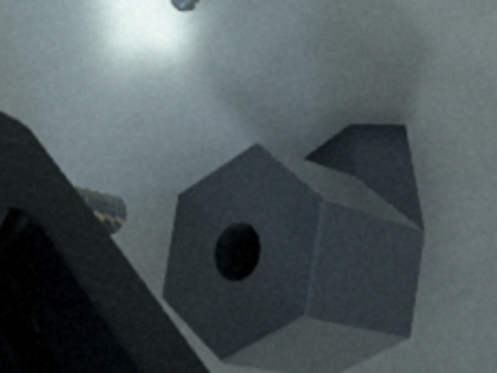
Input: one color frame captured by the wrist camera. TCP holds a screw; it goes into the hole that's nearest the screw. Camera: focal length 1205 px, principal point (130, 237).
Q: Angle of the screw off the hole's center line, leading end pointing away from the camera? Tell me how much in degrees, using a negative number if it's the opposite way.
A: 0
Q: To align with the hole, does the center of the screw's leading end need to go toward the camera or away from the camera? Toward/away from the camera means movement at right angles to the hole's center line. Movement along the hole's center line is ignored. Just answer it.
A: away
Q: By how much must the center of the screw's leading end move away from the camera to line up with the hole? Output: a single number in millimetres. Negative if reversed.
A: +7.9
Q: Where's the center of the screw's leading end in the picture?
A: (119, 216)
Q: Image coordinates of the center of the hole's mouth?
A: (237, 251)
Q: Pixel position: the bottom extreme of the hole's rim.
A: (229, 281)
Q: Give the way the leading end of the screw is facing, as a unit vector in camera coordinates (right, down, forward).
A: [0.71, 0.15, 0.68]
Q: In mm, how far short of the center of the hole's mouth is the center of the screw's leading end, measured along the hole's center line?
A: 28.0 mm
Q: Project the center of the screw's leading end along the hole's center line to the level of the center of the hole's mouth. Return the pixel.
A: (286, 258)
